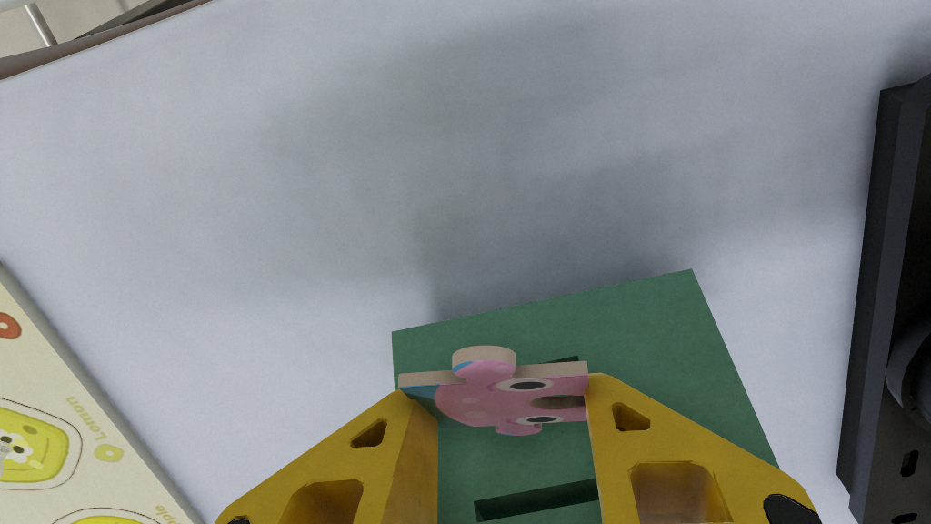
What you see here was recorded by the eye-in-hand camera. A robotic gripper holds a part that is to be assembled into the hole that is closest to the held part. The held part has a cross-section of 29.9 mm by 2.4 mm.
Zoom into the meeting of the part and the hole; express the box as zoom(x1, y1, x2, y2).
zoom(260, 54, 730, 524)
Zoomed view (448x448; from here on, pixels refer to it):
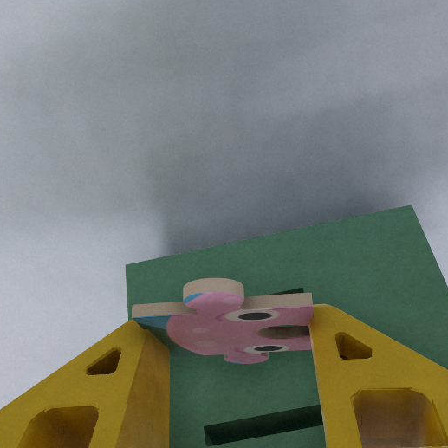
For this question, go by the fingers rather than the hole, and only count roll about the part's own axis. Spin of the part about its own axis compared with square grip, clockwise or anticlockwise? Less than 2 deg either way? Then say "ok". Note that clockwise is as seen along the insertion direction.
ok
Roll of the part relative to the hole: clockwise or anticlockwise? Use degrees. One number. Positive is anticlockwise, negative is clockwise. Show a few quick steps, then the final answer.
Across its leading end, its midline runs from (233, 359) to (264, 357)
Matched to the hole, that would run from (233, 361) to (263, 355)
So it's rolled about 9° clockwise
=> -9
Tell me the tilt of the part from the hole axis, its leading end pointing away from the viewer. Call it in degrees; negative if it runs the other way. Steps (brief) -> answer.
If it were straight, the part would be seen about 25° from end-on
It's seen about 14° from end-on
Its tail end leans 25 - 14 = 11° toward the viewer, so its leading end points away from the viewer
=> 11
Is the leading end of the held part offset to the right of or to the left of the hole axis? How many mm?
0.4 mm left
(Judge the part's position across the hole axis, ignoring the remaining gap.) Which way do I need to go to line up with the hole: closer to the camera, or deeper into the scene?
Closer to the camera.
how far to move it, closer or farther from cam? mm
closer, 6.5 mm
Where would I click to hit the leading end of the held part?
(248, 358)
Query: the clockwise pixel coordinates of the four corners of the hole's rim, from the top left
(203, 426), (333, 401), (338, 422), (206, 446)
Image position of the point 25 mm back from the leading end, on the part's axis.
(232, 329)
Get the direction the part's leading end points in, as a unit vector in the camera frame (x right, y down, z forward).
[0.19, 0.44, 0.88]
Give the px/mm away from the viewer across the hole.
4.2
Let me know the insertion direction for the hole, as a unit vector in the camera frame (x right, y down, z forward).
[0.19, 0.61, 0.77]
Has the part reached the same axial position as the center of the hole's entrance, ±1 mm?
no
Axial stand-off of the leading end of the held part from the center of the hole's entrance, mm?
24.6 mm
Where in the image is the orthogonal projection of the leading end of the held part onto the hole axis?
(258, 385)
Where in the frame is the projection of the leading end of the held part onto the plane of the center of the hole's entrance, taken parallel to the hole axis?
(260, 399)
